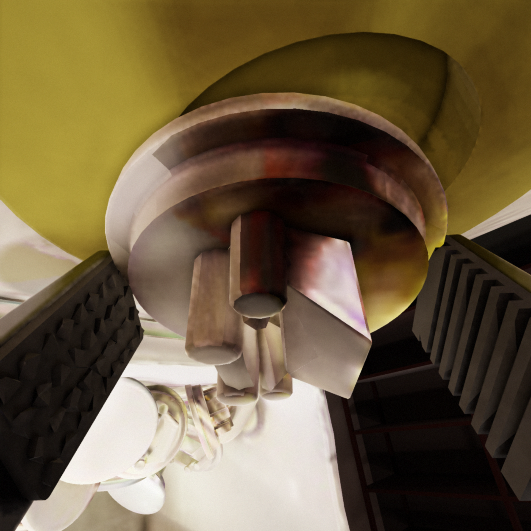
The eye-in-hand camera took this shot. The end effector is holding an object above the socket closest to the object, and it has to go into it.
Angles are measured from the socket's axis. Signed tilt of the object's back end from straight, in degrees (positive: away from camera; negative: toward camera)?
-15°

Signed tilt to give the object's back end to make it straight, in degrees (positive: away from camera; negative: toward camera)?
+15°

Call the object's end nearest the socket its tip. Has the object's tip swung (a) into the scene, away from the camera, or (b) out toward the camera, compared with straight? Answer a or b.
a

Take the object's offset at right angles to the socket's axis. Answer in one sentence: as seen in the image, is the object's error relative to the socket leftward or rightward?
Its error is leftward.

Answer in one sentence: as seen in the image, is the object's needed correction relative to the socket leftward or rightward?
Its needed correction is rightward.

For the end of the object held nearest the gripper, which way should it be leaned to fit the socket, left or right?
right

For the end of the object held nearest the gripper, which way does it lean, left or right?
left
